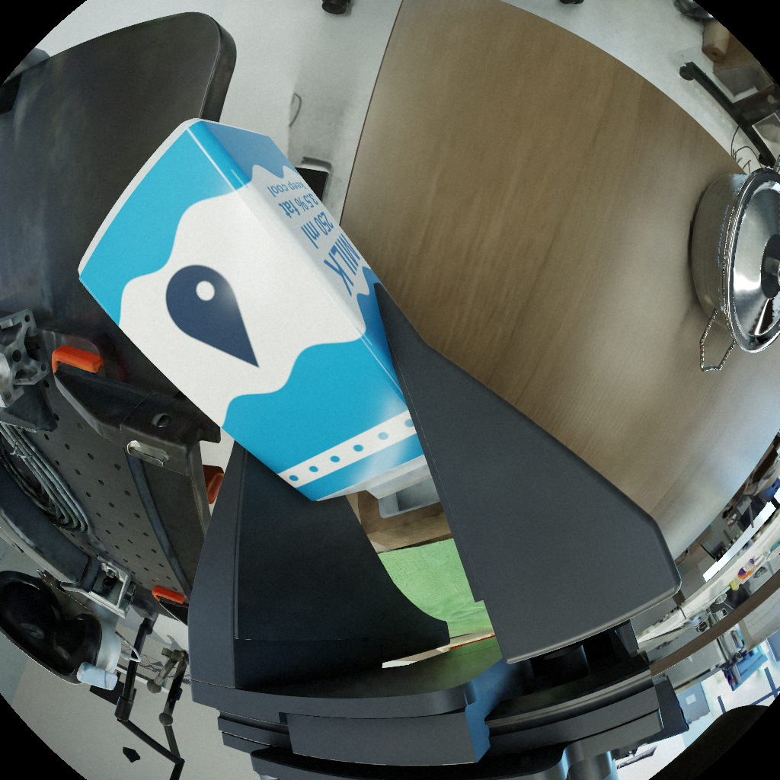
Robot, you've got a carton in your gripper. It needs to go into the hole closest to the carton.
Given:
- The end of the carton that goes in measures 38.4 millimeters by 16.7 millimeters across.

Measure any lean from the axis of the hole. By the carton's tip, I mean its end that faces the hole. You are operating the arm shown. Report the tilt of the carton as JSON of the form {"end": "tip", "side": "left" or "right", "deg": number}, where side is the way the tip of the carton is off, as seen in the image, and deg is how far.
{"end": "tip", "side": "right", "deg": 10}

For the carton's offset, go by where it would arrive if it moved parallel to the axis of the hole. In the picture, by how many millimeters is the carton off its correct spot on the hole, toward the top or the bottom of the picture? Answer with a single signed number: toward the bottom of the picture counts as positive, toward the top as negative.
+5.3 mm

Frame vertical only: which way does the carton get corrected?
Toward the top

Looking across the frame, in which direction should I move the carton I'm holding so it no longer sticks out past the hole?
To the left.

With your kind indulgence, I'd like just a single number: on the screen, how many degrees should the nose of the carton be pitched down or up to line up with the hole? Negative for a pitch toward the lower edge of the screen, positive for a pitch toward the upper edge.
+13°

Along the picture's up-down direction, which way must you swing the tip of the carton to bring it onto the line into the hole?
Upward

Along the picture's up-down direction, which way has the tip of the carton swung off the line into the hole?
Downward
